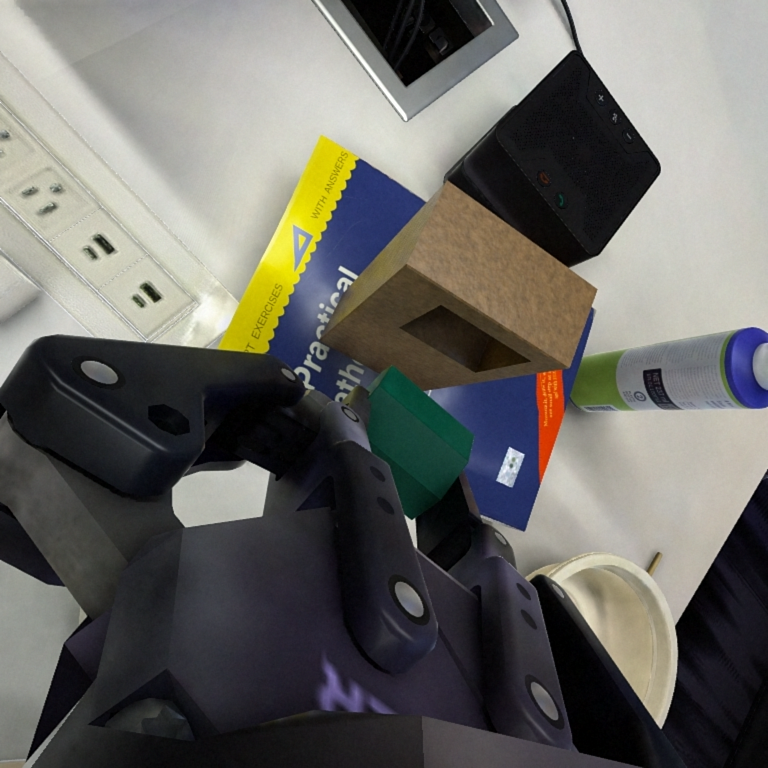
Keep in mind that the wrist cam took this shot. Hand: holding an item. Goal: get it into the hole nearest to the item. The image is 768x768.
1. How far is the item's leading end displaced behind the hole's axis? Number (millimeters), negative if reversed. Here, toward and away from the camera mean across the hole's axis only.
-6.5
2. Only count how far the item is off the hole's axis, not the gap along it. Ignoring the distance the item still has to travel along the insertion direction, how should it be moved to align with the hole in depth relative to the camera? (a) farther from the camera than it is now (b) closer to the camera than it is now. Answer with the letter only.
a
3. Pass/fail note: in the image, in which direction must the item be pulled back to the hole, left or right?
Right
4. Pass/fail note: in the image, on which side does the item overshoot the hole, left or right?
Left
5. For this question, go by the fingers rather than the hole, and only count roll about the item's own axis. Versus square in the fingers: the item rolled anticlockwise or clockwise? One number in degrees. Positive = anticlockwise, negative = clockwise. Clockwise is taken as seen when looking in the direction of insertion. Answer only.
3
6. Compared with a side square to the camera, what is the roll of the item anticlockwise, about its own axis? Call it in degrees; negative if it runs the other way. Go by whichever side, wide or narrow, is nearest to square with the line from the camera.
-11
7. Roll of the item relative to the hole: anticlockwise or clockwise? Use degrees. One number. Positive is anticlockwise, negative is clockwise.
8
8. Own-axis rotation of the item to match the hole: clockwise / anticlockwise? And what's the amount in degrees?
8 degrees clockwise
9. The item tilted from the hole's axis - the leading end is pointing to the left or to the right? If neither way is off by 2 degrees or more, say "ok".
right
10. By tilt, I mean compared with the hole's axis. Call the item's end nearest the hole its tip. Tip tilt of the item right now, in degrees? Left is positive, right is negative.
-14°
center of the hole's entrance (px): (460, 343)
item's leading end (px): (427, 401)
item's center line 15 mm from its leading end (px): (403, 432)
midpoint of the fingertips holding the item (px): (393, 447)
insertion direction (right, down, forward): [0.41, -0.88, 0.23]
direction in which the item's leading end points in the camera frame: [0.62, -0.76, 0.20]
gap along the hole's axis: 29.2 mm
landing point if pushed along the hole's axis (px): (456, 335)
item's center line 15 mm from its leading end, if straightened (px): (412, 438)
